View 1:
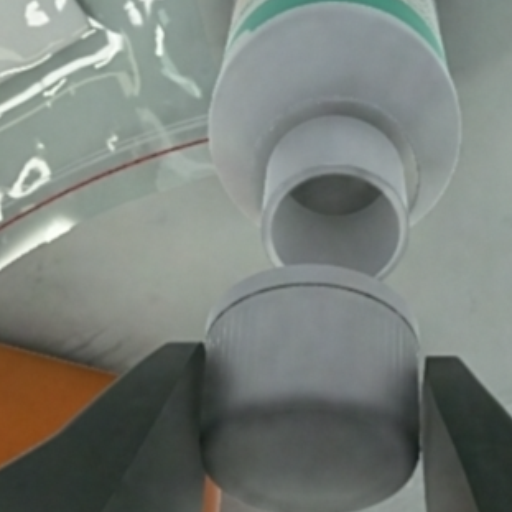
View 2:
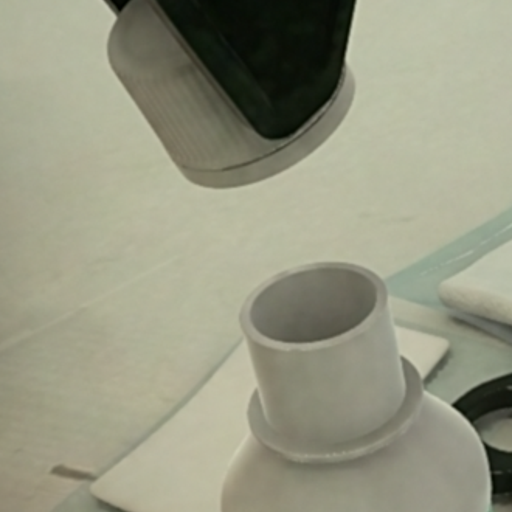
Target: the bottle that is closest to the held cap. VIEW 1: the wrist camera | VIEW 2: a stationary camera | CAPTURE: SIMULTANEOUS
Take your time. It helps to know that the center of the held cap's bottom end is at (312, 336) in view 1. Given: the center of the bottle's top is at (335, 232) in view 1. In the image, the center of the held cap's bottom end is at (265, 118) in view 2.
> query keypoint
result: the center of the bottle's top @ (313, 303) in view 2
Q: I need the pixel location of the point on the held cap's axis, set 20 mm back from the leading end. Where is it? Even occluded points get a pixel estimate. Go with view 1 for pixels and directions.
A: (308, 461)
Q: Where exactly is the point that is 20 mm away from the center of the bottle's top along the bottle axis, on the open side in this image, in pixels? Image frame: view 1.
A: (335, 298)
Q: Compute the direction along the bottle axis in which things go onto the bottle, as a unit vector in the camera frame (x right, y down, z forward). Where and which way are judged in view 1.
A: [-0.02, -0.56, 0.83]
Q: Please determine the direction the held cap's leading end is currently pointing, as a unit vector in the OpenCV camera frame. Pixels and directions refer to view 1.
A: [0.00, -0.78, 0.62]
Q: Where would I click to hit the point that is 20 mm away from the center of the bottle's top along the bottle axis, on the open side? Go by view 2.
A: (287, 191)
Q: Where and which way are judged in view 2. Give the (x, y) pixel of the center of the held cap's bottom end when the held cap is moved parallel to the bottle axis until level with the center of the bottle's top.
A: (305, 294)
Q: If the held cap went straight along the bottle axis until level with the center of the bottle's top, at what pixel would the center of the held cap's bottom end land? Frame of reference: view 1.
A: (315, 230)
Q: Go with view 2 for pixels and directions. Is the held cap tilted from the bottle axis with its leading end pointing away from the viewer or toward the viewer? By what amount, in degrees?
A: away, 5.9 deg
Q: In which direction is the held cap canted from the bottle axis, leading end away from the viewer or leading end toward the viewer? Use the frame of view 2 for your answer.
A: away
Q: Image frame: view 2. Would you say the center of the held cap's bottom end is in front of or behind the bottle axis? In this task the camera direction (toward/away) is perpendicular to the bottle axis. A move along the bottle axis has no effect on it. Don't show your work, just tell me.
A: behind
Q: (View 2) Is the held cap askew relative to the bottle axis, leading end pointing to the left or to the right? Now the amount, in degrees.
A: right, 16.1 deg
